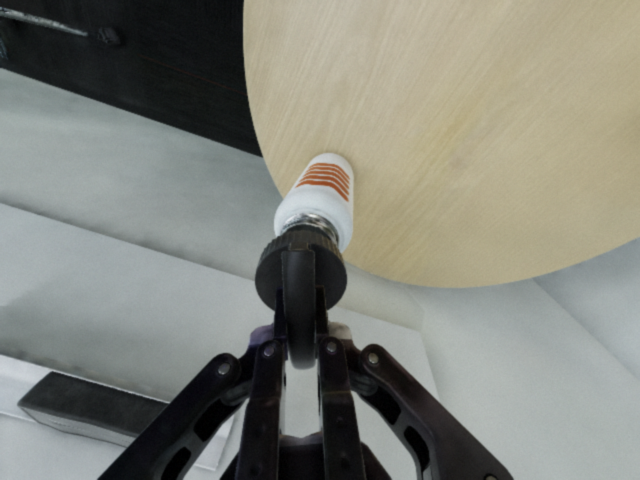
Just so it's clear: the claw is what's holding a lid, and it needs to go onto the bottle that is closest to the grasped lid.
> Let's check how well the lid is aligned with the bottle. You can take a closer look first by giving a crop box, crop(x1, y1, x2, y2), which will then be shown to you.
crop(160, 140, 390, 370)
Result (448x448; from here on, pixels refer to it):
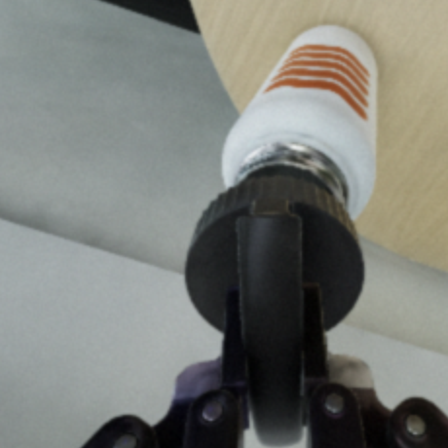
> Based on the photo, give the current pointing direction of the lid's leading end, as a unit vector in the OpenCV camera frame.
[-0.07, -0.44, 0.90]
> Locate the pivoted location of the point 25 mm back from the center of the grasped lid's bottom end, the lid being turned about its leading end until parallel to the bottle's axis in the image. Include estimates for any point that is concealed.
(262, 293)
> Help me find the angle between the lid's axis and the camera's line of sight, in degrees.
33 degrees
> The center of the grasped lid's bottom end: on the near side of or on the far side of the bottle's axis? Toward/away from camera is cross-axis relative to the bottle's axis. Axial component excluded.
near side
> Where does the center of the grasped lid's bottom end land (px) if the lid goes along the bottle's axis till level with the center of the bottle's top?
(292, 197)
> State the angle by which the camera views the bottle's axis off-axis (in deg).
37 degrees
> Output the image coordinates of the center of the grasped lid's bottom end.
(276, 249)
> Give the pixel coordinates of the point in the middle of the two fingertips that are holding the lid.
(275, 303)
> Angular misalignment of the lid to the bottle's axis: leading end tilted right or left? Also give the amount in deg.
left, 9 degrees
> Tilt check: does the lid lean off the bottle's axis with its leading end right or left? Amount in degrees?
left, 9 degrees
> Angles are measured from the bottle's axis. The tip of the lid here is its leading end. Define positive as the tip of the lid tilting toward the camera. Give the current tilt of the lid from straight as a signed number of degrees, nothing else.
-10
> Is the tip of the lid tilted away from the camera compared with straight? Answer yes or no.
yes
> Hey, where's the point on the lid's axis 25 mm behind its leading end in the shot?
(276, 287)
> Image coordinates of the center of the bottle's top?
(285, 210)
